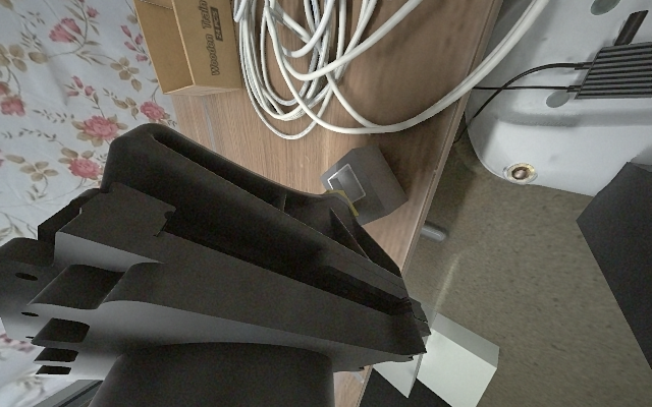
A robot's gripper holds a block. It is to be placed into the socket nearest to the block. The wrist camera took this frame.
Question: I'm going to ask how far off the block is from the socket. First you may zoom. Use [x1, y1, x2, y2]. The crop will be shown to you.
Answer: [280, 120, 430, 270]
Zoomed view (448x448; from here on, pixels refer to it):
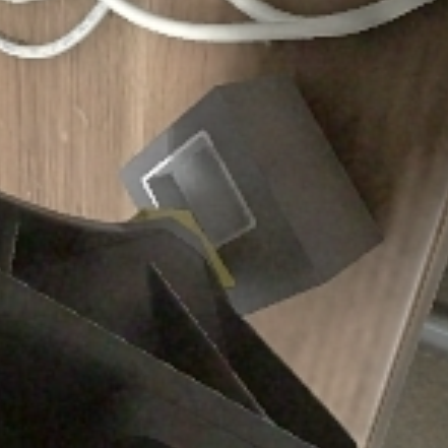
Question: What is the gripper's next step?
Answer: Tilt the block's tail end 11° down in the image and 18° away from the camera, pivoting on its leading end. Roll it 9° clockwise, as seen from its tail end. Move the block 1.6 cm up in the image and 1.0 cm toward the camera. Then slide it straight in.
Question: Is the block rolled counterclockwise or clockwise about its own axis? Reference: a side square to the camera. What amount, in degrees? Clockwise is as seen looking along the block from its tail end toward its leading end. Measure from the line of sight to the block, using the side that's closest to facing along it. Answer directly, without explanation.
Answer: 27° counterclockwise
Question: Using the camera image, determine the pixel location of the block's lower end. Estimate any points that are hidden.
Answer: [179, 271]
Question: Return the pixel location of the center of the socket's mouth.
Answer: [195, 200]
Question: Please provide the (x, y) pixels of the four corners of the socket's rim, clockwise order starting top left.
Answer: [145, 180], [203, 134], [252, 222], [187, 259]
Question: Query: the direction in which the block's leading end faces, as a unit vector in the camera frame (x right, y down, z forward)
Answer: [0.53, -0.03, 0.85]
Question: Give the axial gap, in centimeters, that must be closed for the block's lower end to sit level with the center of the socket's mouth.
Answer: 0.8 cm
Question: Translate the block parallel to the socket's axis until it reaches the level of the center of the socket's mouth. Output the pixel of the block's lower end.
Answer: [196, 262]
